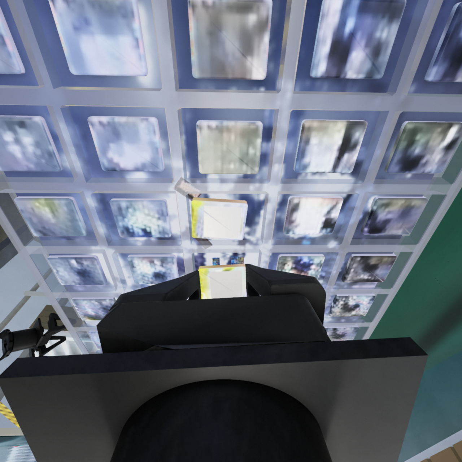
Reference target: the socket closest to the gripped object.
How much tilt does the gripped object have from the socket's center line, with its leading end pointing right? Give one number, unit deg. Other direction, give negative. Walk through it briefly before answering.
Leading end at [223, 281]
10 mm back along its center line: [223, 289]
If it were straight, that would be at [223, 292]
The difference has a component of 0.0 px right
At about 1.52 px/mm, that's 0.0 / 1.52 = 0.0 mm
Its rear end leans asin(0.0 / 10) = 0° that way
Final answer: 0

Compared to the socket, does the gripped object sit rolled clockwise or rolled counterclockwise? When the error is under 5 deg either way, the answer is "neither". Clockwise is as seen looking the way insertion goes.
neither

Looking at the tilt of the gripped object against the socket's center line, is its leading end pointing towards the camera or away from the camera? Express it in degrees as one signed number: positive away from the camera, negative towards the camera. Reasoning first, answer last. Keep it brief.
If it were straight, the gripped object would be seen about 46° from end-on
It's seen about 31° from end-on
Its rear end leans 46 - 31 = 15° towards the camera, so its leading end points away from the camera
Final answer: +15

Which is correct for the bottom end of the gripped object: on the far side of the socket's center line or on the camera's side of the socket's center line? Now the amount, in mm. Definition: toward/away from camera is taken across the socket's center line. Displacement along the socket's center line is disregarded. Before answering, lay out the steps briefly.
Leading end at [223, 281], socket at [226, 272]
Gap along the axis ≈ 4.3 mm
Pushed straight in, it lands at [223, 276]
Its miss has a component of 4.0 px away from the camera
Scale that way ≈ 1.02 px/mm
Offset = 4.0 / 1.02 = 3.9 mm
Final answer: far side, 3.9 mm

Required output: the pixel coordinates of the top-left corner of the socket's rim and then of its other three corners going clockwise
[191, 252], [261, 252], [257, 290], [195, 290]

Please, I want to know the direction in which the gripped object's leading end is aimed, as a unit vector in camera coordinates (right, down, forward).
[-0.03, -0.32, 0.95]
